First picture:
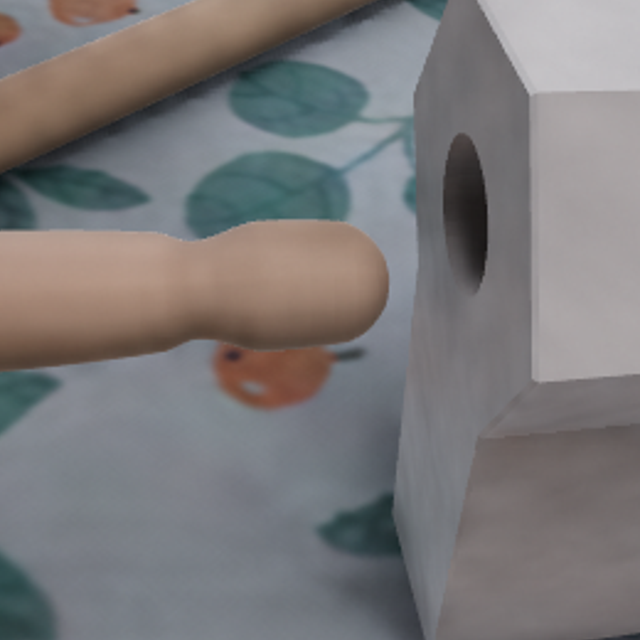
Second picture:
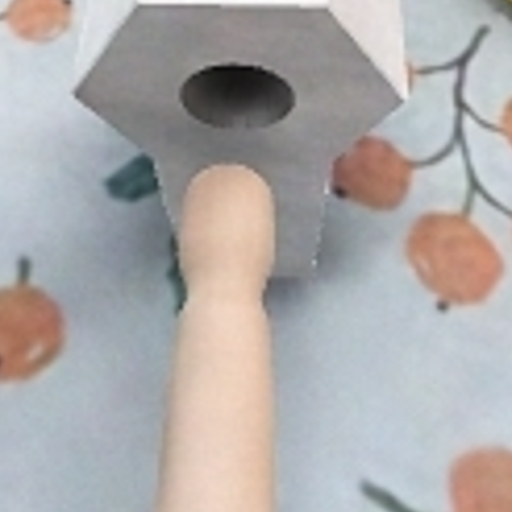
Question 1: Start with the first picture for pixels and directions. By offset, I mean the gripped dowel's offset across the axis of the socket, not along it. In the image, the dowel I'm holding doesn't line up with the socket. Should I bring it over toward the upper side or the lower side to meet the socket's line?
upper
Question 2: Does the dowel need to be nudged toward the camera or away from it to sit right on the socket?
Toward it
